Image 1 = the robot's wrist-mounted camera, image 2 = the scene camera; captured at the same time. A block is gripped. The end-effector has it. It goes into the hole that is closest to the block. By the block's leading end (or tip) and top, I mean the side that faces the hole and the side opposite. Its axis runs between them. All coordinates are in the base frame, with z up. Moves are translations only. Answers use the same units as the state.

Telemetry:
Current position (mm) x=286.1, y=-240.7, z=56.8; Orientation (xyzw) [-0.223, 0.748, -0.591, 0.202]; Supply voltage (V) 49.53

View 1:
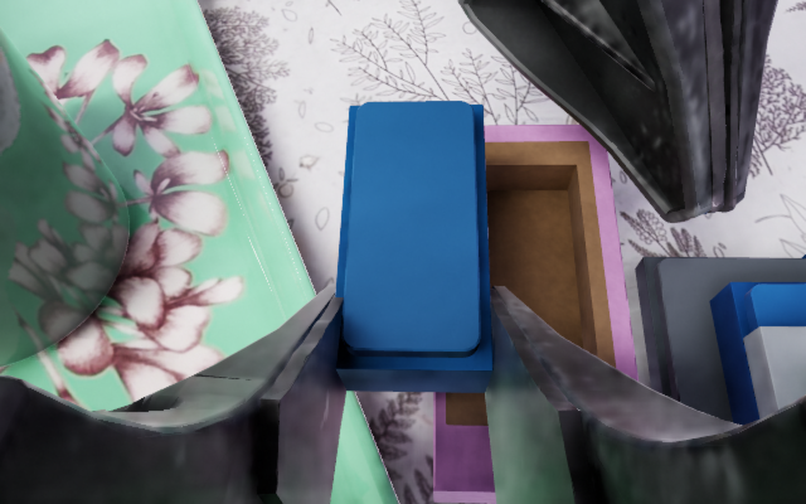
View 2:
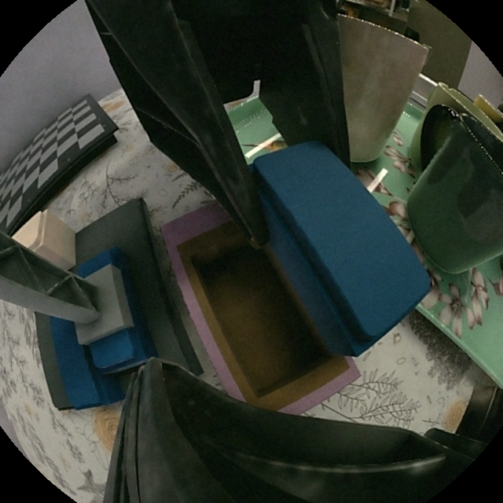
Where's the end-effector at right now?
x=286.1, y=-240.7, z=56.8
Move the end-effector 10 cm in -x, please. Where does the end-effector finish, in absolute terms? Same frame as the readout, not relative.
x=186.1, y=-240.7, z=56.8
